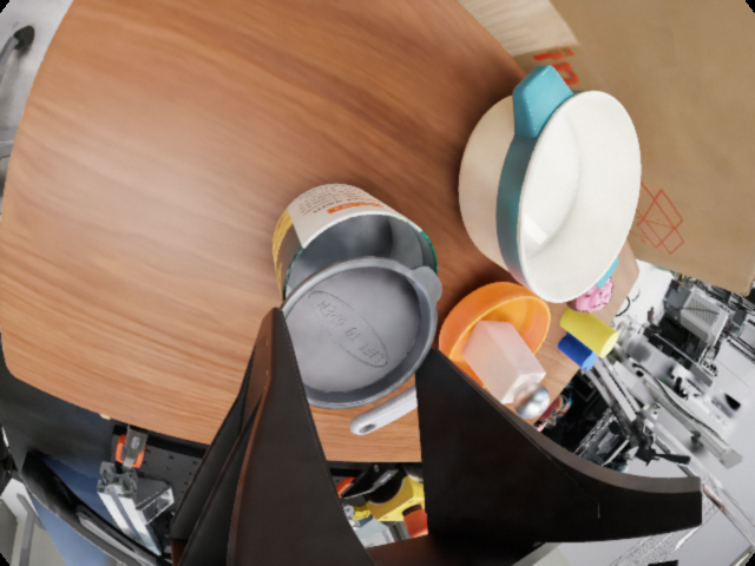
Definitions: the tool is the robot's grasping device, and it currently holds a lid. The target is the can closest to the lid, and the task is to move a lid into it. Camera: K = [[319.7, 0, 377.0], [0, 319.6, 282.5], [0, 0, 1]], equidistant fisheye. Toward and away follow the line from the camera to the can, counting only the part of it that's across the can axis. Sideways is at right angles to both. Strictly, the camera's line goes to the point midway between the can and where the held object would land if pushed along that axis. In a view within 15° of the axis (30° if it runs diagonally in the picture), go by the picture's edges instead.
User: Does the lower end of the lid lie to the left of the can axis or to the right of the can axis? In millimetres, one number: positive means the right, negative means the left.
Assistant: -12.2
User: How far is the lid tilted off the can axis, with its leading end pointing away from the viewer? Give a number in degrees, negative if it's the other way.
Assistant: 2
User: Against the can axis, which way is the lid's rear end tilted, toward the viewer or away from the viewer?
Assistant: Toward
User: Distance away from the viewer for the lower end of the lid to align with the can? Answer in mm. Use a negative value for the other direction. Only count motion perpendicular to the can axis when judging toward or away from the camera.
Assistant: -8.8
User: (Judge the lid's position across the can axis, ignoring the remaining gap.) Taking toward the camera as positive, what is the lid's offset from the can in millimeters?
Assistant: -8.8 mm
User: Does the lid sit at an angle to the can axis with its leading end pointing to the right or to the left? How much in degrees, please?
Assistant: Left, 2°
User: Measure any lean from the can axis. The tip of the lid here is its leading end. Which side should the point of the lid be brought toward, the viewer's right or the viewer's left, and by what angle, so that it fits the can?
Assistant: The viewer's right, 2°
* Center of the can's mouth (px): [366, 293]
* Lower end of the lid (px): [352, 332]
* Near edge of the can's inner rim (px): [329, 226]
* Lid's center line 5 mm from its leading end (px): [356, 339]
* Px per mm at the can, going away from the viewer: 2.1
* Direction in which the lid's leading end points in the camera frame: [-0.38, -0.39, 0.84]
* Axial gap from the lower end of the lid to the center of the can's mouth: 5.5 mm
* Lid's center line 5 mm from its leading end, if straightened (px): [356, 340]
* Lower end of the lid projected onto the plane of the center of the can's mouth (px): [348, 325]
